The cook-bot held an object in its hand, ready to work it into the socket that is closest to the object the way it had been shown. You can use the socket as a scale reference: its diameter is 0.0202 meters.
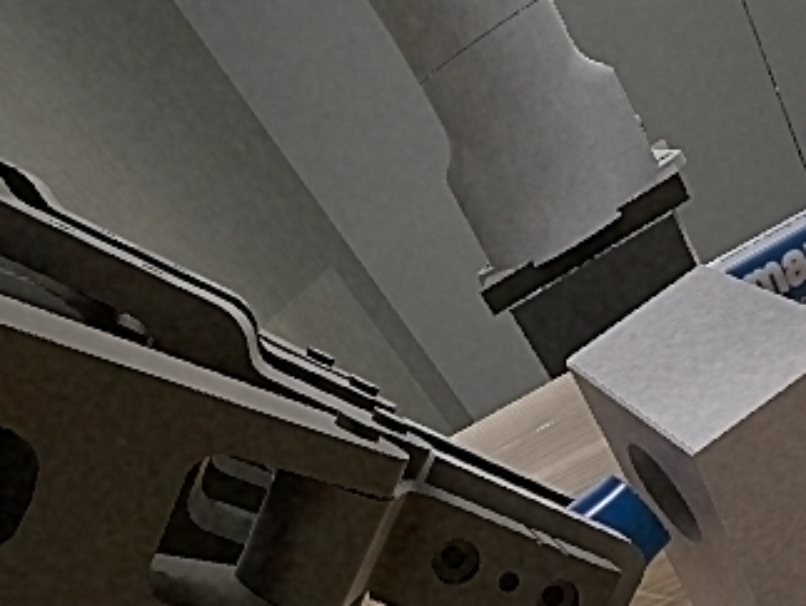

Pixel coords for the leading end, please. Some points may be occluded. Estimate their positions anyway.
(641, 506)
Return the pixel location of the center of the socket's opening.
(664, 494)
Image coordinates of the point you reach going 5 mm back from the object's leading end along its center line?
(620, 526)
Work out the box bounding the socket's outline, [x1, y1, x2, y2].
[627, 442, 702, 543]
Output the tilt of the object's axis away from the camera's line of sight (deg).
83°
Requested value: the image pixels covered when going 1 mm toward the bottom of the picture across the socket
6.1
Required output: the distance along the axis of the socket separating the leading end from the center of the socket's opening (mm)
3.2 mm
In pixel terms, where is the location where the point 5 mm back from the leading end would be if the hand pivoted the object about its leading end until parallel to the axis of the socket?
(618, 523)
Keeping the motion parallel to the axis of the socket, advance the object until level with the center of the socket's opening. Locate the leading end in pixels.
(656, 495)
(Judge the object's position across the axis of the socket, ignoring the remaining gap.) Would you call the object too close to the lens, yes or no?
No
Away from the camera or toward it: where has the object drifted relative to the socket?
Away from it
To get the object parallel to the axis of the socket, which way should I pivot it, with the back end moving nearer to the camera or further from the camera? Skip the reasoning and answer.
nearer
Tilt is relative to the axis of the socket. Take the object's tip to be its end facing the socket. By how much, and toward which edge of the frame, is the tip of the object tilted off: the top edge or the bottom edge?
7° toward the top edge
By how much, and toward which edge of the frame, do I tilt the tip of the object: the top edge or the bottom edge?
7° toward the bottom edge
